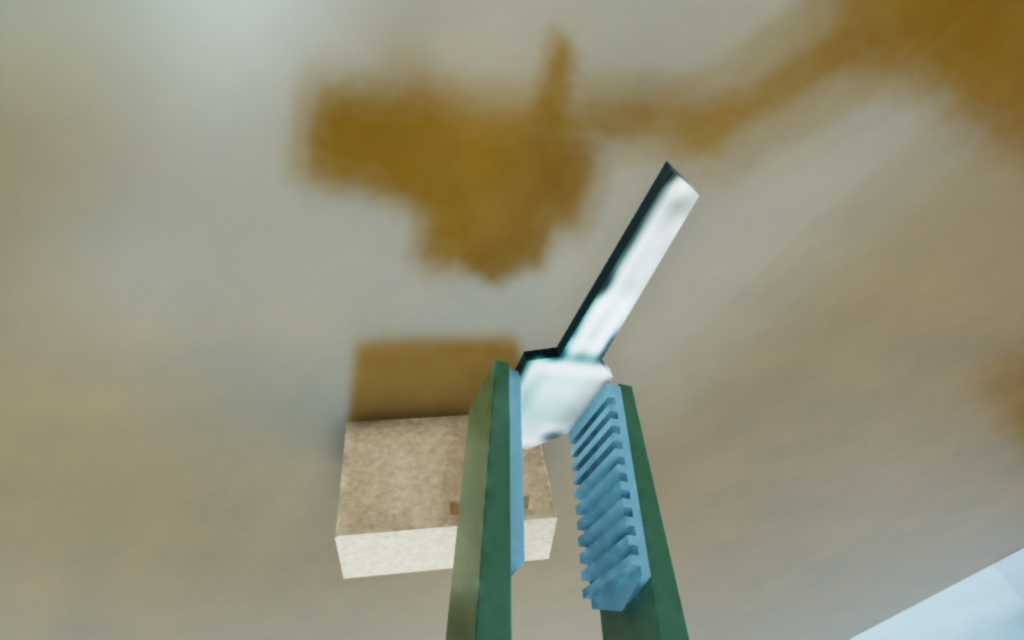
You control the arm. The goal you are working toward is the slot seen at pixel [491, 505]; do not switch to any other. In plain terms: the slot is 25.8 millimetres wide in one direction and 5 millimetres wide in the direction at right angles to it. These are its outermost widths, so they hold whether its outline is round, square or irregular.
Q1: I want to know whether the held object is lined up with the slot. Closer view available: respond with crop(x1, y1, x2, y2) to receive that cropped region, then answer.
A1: crop(290, 160, 770, 640)
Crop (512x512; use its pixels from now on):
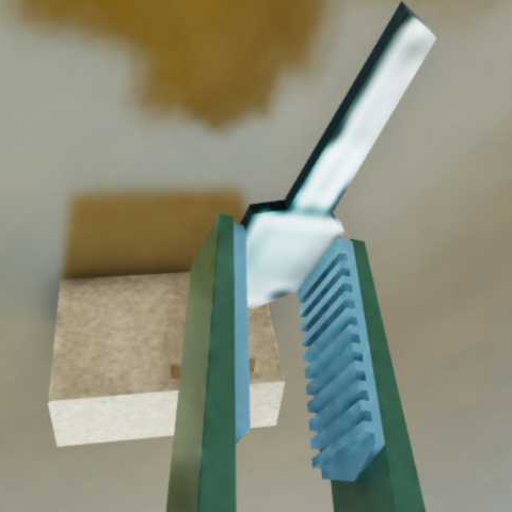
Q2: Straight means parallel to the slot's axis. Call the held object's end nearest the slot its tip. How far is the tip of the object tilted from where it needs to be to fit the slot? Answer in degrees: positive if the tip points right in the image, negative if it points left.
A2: -14.2°
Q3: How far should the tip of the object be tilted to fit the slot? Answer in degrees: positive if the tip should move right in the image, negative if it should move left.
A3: +14.2°
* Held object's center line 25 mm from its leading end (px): (279, 247)
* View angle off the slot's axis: 33.9°
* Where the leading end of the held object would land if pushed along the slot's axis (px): (237, 370)
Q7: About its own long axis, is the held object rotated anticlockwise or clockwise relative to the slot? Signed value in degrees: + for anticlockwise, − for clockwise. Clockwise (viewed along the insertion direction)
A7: 3.1
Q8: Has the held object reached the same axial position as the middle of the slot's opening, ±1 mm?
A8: No
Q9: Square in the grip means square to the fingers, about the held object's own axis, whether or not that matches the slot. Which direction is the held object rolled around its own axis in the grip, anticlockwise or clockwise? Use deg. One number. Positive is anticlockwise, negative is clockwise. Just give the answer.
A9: 8.1
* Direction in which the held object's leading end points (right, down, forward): [-0.31, 0.68, 0.66]
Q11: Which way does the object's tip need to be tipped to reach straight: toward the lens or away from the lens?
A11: Toward the lens, by 4.4°.
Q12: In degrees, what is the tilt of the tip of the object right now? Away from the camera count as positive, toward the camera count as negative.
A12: +4.4°
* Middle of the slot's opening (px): (214, 368)
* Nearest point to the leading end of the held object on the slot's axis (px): (220, 301)
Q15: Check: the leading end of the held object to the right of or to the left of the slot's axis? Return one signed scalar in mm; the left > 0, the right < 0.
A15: -6.8
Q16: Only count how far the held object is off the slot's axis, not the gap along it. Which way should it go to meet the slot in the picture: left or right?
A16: Left
